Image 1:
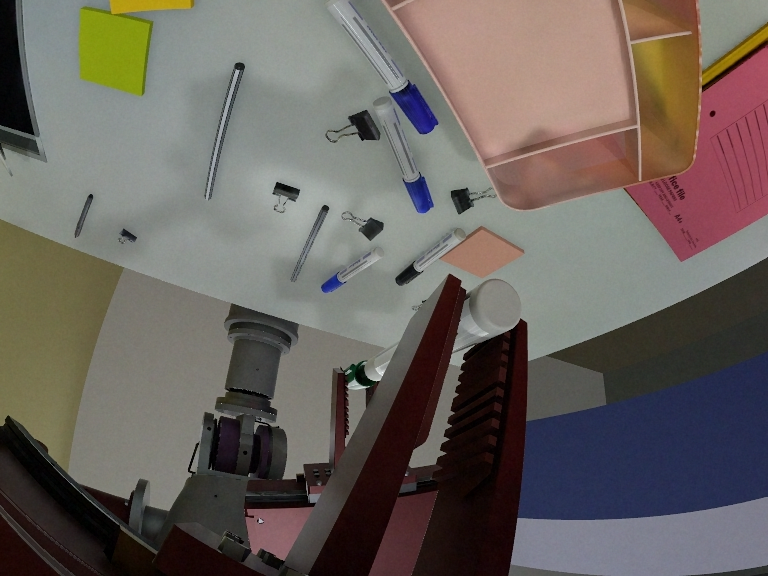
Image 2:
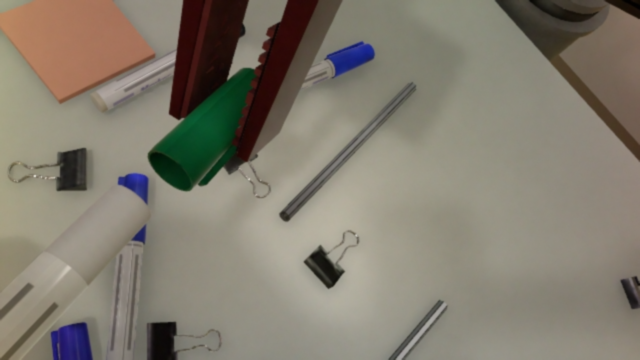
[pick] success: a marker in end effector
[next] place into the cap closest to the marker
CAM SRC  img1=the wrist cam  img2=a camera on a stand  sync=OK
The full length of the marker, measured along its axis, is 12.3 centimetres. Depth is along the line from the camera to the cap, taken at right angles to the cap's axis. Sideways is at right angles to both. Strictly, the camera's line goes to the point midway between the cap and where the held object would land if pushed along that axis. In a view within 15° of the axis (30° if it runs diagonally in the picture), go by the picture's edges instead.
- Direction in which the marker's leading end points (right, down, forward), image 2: [0.47, -0.67, 0.57]
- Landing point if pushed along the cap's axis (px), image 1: (370, 372)
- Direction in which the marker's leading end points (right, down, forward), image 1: [-0.27, 0.34, 0.90]
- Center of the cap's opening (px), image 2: (170, 171)
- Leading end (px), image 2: (132, 201)
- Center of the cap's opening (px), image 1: (366, 373)
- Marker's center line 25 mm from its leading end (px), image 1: (388, 363)
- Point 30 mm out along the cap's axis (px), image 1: (380, 365)
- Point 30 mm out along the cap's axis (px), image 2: (92, 251)
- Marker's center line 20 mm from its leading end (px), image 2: (77, 257)
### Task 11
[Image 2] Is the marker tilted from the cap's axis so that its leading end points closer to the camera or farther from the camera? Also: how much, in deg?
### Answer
1° farther
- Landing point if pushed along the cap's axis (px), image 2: (164, 168)
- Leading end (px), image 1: (375, 369)
